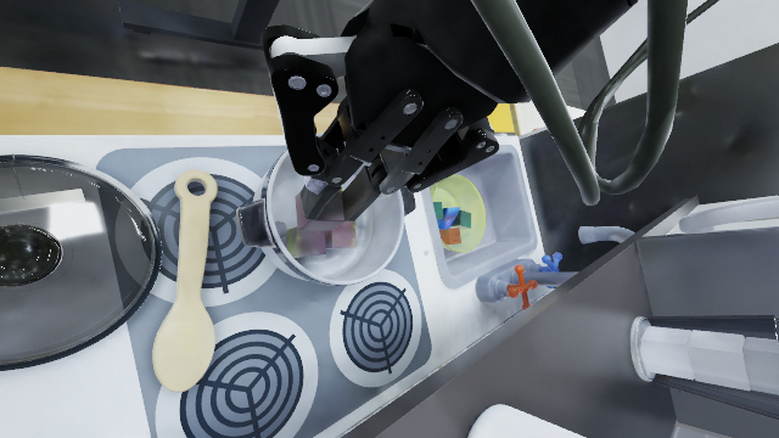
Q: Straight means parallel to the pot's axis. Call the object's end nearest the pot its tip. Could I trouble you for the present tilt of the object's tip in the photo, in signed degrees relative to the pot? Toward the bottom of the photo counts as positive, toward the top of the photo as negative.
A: +8°

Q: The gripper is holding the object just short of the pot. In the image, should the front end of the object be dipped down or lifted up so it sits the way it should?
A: up

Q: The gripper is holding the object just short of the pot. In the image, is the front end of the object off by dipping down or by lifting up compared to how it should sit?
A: down

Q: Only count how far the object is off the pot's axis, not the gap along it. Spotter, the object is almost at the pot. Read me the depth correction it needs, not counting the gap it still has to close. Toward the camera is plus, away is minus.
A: -32.3 mm

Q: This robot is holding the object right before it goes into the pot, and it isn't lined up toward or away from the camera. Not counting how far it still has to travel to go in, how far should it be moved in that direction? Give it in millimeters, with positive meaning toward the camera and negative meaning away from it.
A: -32.3 mm
